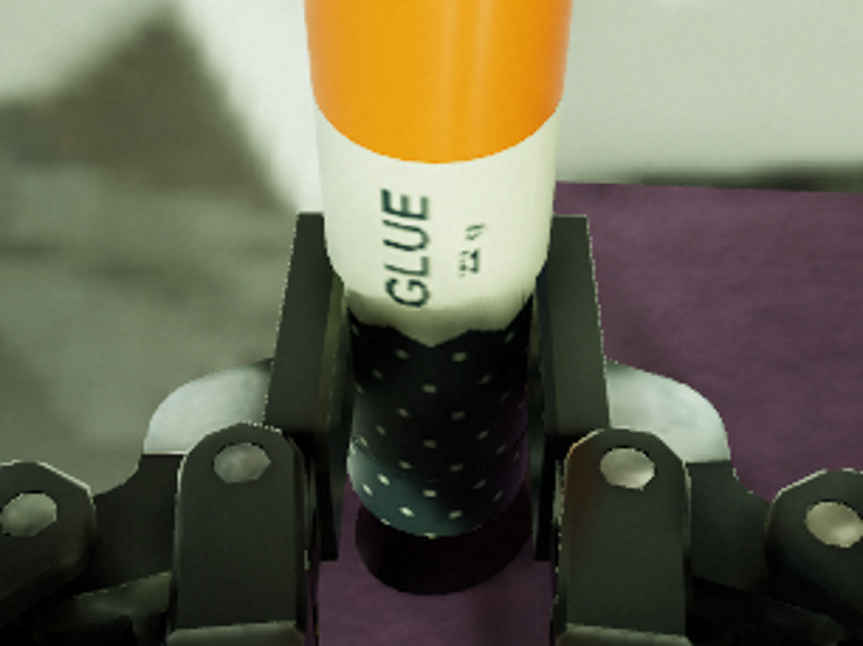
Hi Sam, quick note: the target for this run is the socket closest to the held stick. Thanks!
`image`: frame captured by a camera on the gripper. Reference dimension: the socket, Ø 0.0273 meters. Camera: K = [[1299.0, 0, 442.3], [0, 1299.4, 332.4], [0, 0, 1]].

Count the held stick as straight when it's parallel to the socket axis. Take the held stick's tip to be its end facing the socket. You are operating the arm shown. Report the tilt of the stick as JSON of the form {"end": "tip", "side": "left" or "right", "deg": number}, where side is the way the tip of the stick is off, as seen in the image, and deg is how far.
{"end": "tip", "side": "left", "deg": 11}
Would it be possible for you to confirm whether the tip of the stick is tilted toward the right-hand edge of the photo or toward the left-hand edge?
It is tilted toward the left-hand edge.
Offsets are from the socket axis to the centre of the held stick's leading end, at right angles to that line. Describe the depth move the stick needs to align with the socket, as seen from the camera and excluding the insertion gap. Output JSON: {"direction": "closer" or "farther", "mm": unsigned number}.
{"direction": "closer", "mm": 6.0}
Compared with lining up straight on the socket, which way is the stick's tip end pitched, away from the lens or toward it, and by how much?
Away from the lens, 11°
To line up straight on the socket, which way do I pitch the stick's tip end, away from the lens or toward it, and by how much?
Toward the lens, 11°
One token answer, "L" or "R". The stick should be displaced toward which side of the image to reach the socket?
L
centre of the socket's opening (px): [445, 515]
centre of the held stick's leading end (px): [437, 460]
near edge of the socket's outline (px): [474, 587]
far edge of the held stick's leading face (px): [411, 391]
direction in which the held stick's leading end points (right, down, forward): [0.01, 0.62, 0.78]
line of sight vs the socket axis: 40 degrees
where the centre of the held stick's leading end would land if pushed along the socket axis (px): [445, 481]
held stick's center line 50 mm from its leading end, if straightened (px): [331, 201]
